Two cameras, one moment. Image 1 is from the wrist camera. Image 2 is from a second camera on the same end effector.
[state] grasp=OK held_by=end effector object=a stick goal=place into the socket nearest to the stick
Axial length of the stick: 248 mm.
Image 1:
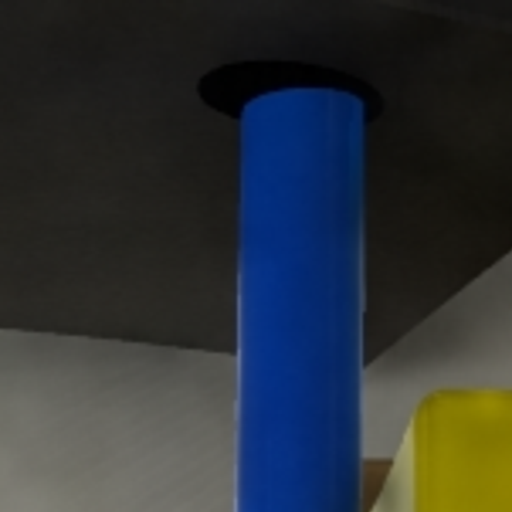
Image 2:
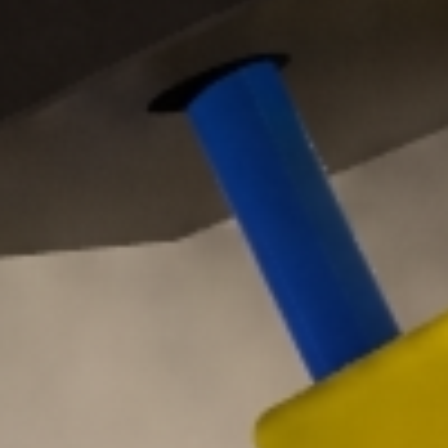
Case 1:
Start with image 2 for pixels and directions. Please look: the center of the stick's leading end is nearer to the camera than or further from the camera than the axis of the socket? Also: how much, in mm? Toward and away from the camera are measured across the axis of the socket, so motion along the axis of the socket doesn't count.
0.5 mm nearer
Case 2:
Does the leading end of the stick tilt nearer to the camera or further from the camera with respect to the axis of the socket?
Further
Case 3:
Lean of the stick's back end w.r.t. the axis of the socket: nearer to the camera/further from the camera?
Nearer
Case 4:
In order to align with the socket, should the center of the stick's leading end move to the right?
No
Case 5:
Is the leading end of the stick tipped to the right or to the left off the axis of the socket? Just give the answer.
Left
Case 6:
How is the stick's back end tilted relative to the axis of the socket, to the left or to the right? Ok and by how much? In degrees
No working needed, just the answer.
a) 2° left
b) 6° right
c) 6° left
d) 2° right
b
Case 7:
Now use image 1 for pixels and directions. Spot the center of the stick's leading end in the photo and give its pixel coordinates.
[303, 106]
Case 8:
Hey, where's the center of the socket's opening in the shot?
[290, 97]
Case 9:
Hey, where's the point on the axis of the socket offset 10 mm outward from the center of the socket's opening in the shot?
[274, 228]
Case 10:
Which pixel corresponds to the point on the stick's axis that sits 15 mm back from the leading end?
[304, 309]
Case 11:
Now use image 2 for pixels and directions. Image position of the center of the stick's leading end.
[229, 86]
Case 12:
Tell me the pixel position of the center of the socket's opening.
[218, 83]
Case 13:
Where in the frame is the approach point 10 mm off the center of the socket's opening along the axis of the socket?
[259, 199]
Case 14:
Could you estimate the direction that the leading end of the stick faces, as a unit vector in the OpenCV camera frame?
[-0.45, -0.88, 0.14]
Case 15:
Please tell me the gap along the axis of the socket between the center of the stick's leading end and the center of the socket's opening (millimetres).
0.6
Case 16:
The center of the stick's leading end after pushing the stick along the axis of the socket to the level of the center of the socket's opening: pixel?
[227, 79]
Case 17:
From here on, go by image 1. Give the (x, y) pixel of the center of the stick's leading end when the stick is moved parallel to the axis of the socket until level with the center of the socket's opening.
[304, 98]
